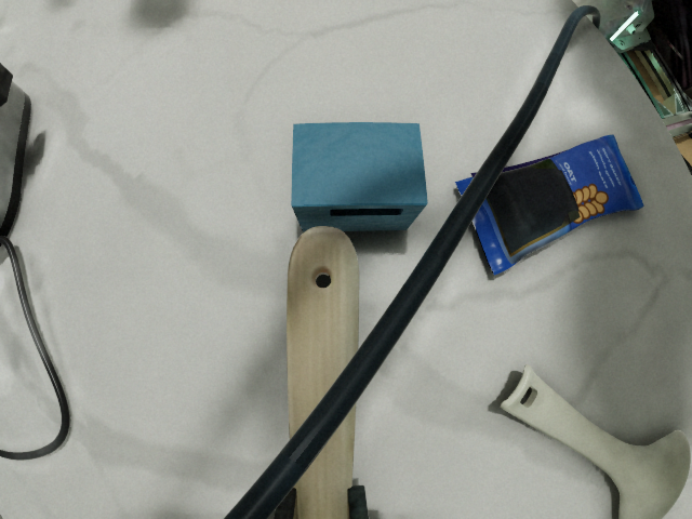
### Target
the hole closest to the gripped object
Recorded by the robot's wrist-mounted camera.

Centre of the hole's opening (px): (366, 212)
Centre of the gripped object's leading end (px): (325, 227)
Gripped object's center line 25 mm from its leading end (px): (322, 290)
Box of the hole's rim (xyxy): [329, 208, 404, 216]
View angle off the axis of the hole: 74°
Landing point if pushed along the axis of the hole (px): (324, 214)
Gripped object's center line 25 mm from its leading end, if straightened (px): (326, 290)

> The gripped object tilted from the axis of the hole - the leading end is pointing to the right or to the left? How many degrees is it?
3° right

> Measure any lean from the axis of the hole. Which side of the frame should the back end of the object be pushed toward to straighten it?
Right

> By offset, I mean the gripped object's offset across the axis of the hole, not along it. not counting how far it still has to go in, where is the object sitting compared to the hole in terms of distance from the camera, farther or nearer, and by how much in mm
farther, 2.4 mm
